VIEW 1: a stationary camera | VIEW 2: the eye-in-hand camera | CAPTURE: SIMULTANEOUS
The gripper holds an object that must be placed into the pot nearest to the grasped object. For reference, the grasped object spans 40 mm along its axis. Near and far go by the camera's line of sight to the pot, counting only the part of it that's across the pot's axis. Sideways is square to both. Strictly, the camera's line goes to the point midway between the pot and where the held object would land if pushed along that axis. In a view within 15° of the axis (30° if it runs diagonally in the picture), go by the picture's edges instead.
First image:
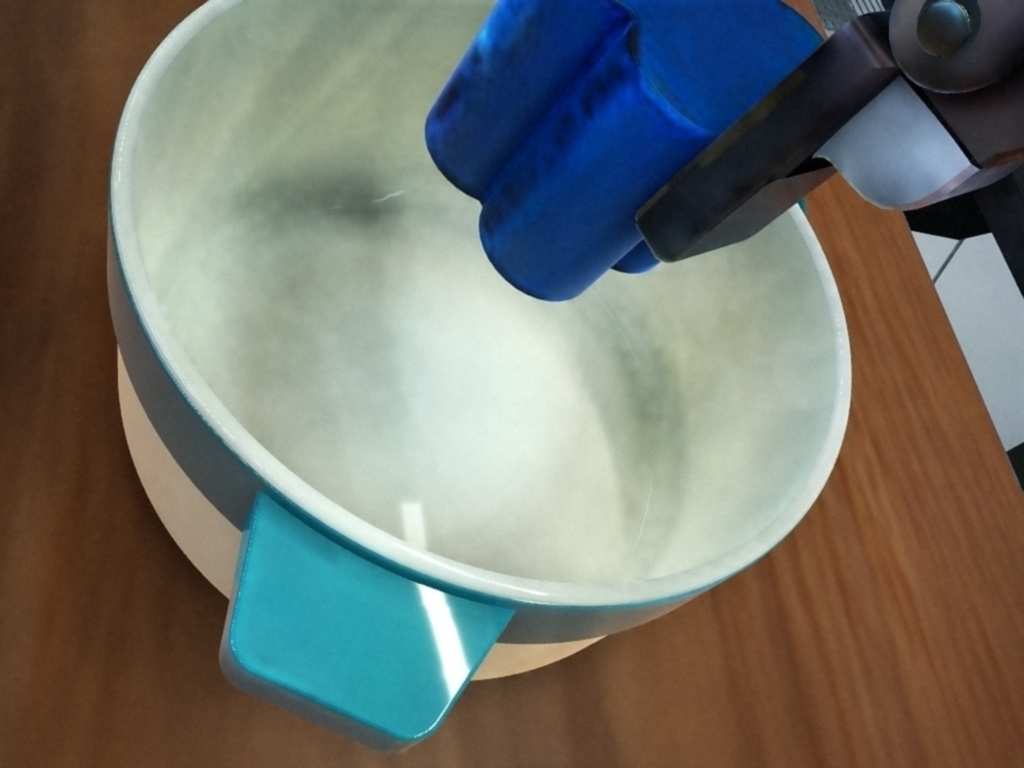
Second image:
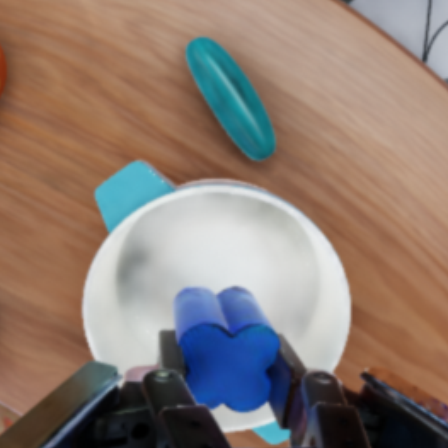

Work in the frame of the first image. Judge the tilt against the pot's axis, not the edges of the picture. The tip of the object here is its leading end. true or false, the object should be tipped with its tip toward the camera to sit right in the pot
true

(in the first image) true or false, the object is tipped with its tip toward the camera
false

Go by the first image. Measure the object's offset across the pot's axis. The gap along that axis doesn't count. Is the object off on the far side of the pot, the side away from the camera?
Yes

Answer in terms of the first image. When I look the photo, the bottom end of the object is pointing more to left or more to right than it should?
left

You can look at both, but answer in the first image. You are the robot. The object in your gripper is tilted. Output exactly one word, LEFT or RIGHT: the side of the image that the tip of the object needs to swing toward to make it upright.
RIGHT

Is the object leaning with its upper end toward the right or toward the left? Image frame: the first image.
Its upper end is leaning toward the right.
